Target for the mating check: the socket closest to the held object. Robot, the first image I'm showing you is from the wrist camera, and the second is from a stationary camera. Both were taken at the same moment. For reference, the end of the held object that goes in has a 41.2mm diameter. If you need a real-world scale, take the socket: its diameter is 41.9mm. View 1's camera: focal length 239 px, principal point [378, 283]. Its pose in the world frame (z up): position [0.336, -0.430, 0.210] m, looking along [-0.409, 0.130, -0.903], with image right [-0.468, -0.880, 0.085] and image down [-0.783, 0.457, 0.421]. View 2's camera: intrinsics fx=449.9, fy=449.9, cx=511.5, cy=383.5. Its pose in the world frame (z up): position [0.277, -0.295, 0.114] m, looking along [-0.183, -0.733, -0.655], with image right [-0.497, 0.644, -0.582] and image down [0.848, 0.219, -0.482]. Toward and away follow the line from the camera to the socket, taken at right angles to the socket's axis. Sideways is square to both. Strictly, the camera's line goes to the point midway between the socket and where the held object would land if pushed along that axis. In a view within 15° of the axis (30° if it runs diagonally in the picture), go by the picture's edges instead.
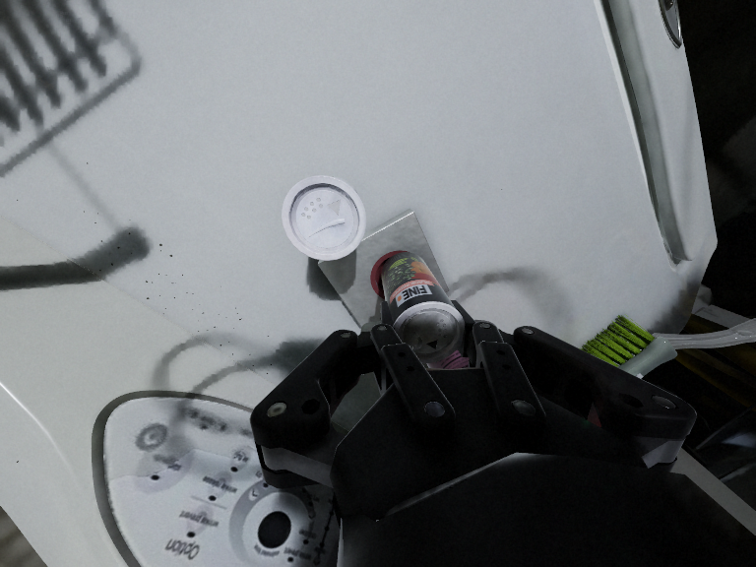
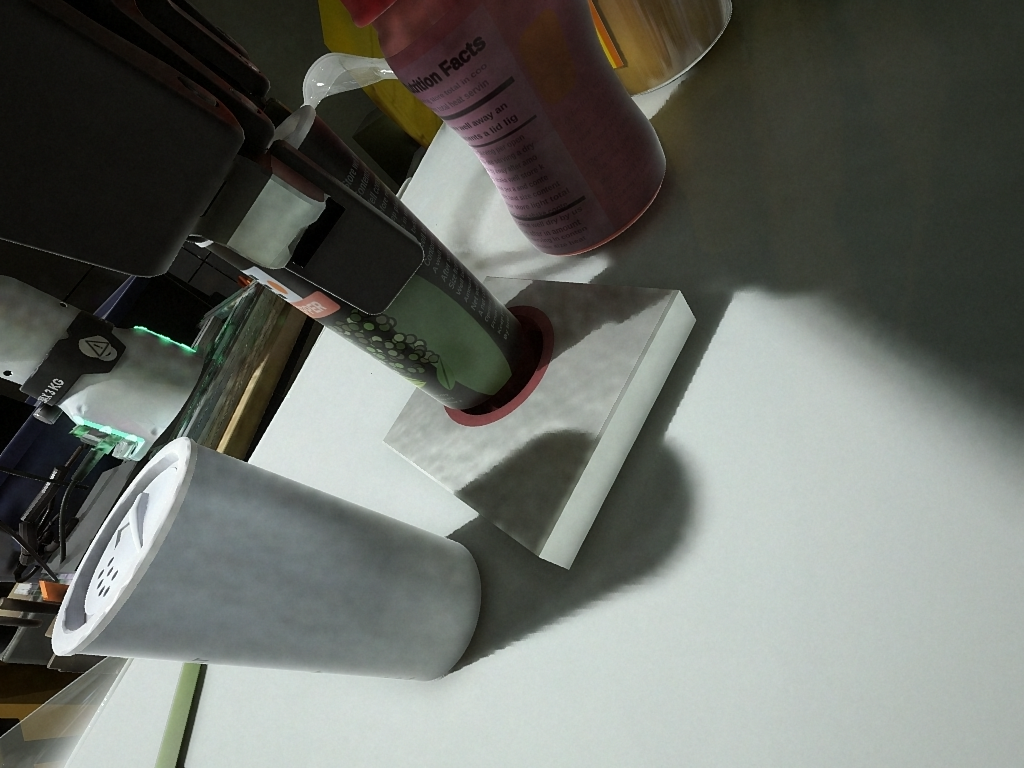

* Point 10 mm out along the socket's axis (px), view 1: [400, 282]
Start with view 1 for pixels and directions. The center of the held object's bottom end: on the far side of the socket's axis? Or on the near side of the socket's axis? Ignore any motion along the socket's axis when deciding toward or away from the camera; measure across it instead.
Near side
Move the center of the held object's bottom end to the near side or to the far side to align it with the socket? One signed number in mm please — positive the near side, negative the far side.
-1.8
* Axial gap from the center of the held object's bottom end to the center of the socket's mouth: 2.6 mm
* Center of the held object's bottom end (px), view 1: [404, 274]
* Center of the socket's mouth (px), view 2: [494, 362]
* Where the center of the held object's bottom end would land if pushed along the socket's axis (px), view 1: [403, 273]
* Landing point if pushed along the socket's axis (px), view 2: [481, 362]
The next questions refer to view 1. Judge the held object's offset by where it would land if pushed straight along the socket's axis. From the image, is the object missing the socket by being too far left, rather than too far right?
No
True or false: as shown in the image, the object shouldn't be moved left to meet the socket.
False
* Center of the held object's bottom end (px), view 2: [477, 359]
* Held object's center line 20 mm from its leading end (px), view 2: [441, 329]
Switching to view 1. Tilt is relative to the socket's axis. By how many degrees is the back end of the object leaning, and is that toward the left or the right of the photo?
2°, toward the left.
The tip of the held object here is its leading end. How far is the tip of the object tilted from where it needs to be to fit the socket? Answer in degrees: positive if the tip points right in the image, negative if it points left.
+2°
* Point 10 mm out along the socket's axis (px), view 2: [476, 348]
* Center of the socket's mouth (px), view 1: [398, 277]
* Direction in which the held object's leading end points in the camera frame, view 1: [-0.06, -0.43, 0.90]
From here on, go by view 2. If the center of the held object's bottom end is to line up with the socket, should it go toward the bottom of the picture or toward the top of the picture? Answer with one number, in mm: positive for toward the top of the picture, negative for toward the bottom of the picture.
2.9
